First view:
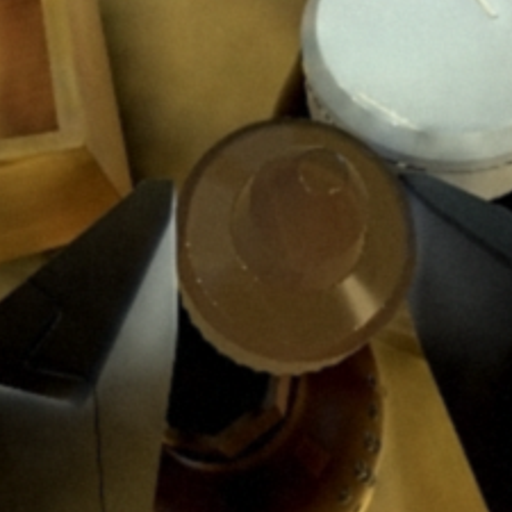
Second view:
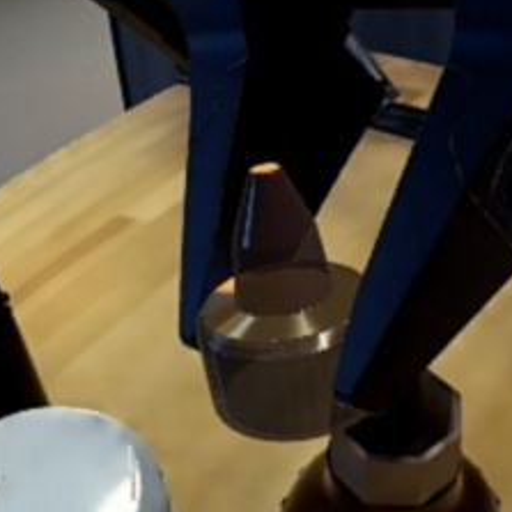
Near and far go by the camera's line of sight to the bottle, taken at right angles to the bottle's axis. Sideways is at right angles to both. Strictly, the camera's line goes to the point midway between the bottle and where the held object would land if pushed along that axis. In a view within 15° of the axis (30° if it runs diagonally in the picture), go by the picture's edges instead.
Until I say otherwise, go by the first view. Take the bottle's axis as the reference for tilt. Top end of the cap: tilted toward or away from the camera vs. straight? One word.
toward
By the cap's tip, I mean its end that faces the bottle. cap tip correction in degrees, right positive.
7
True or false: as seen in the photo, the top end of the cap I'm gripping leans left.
False
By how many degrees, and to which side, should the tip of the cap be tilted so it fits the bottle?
7° to the right
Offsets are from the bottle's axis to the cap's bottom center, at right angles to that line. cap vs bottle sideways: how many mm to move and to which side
16 mm, left
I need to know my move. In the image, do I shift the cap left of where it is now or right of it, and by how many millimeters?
Left of it, 16 mm
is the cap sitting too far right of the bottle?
yes
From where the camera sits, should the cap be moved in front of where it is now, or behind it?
in front
